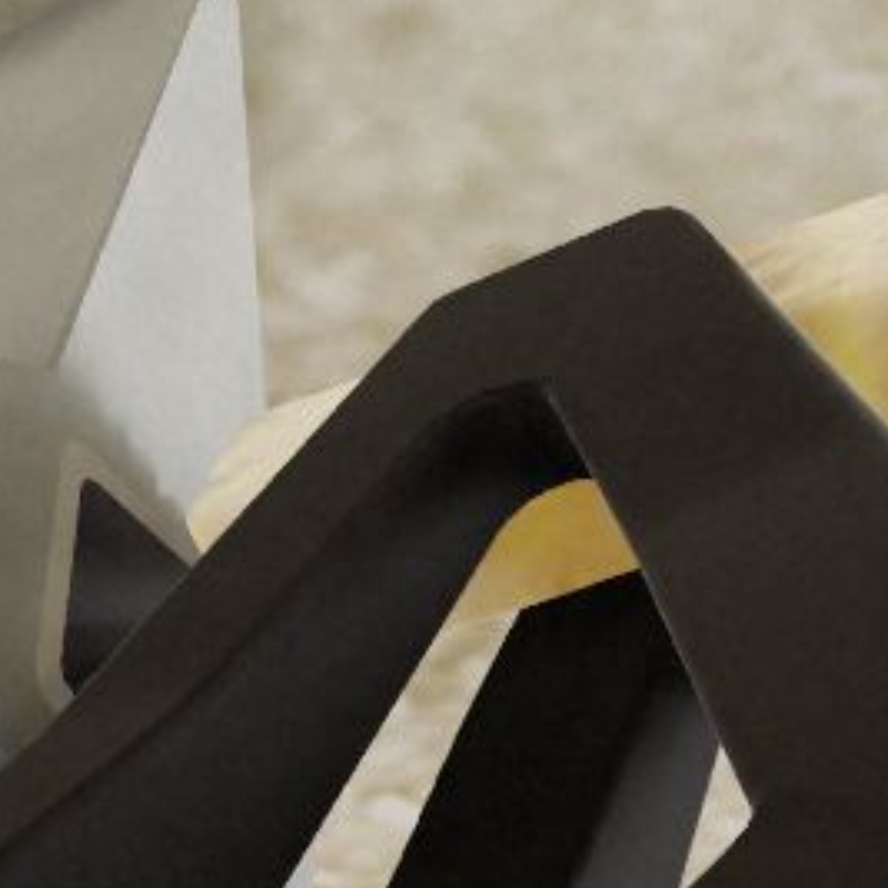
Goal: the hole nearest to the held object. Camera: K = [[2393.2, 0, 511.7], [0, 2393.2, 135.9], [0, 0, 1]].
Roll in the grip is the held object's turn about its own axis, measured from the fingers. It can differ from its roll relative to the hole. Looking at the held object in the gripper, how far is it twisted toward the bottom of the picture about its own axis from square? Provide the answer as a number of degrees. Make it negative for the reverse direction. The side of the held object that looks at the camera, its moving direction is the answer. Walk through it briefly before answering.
Across its leading end, its midline runs from [199, 468] to [309, 641]
Square in the fingers, that would run from [193, 479] to [314, 629]
So it's rolled about 10° toward the top of the picture
So: -10
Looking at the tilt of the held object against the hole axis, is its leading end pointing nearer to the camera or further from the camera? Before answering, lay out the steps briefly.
If it were straight, the held object would be seen about 62° from end-on
It's seen about 57° from end-on
Its tail end leans 62 - 57 = 5° nearer to the camera, so its leading end points further from the camera
So: Further
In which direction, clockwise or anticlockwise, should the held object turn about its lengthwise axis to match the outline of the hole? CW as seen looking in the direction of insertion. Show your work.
Across its leading end, its midline runs from [199, 468] to [309, 641]
Matched to the hole, that would run from [188, 495] to [318, 612]
So it's rolled about 21° clockwise
So: Anticlockwise
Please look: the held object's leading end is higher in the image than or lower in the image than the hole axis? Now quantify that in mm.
Higher, 2.2 mm
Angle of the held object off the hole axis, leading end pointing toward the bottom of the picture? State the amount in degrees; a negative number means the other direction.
-3
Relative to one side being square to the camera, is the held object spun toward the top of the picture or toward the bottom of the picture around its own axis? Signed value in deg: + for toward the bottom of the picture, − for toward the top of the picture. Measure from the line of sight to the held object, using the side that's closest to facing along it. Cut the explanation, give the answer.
25
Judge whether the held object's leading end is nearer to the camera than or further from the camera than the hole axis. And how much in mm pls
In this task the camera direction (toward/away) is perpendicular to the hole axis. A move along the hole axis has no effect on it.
Further, 3.4 mm
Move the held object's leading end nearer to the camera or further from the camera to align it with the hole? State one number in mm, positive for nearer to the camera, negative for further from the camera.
3.4
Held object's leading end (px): [255, 555]
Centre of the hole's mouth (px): [156, 645]
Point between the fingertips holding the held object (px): [651, 347]
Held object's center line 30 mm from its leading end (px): [779, 373]
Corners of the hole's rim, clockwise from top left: [83, 469], [244, 616], [230, 823], [54, 678]
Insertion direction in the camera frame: [-0.86, 0.40, 0.32]
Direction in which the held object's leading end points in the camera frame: [-0.85, 0.35, 0.40]
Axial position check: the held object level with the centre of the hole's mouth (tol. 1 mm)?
No
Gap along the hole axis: 5.2 mm
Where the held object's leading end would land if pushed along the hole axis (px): [172, 590]
